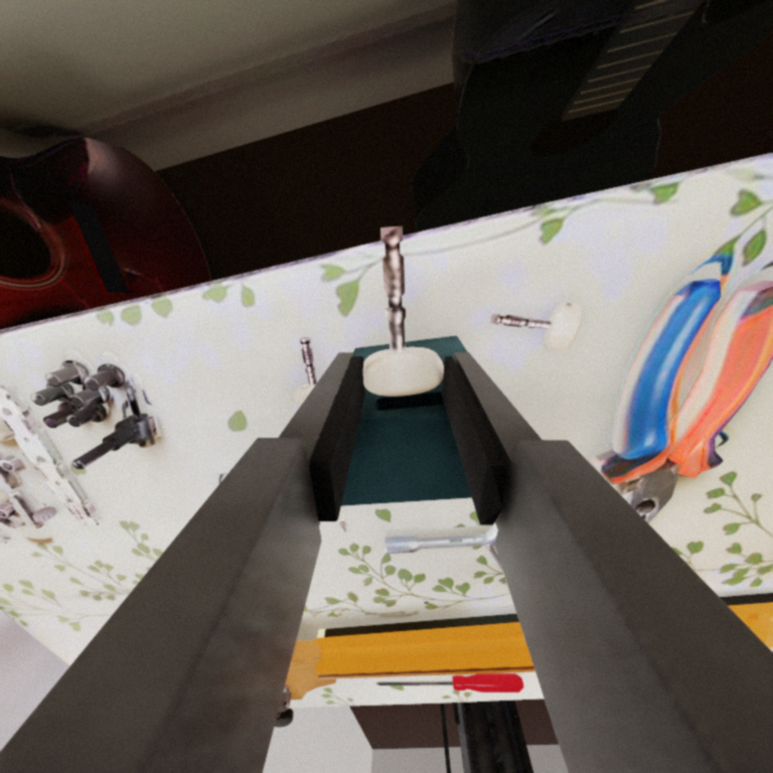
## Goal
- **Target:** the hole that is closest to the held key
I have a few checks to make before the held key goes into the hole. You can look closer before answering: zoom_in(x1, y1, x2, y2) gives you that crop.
zoom_in(220, 180, 490, 450)
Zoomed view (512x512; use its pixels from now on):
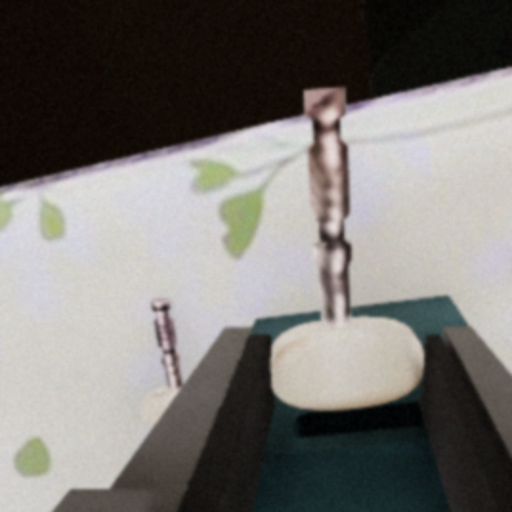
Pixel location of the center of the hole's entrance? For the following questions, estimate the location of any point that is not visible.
(372, 418)
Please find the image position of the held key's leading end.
(348, 402)
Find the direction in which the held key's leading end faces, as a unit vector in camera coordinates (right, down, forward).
[0.08, 0.88, 0.47]
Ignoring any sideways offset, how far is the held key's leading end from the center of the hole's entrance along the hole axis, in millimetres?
2.9 mm
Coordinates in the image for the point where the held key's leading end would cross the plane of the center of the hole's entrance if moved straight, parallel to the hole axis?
(350, 418)
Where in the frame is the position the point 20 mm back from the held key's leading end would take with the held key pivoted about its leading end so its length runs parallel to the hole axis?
(332, 277)
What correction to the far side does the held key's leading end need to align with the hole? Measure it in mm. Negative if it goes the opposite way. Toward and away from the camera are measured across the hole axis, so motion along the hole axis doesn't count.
-0.7
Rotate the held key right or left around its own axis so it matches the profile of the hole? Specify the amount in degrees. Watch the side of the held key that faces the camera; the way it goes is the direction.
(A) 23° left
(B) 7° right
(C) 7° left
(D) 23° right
C
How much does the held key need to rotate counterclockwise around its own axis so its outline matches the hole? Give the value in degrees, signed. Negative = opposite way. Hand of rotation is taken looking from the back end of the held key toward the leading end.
-7
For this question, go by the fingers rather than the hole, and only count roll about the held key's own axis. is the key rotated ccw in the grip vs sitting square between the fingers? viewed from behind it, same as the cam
yes
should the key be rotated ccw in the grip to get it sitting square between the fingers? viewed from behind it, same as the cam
no
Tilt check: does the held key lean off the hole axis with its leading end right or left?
left
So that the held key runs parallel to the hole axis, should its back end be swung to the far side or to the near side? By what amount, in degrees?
far side, 5°
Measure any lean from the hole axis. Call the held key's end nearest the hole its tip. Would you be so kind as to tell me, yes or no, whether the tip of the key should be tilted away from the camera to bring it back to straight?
No
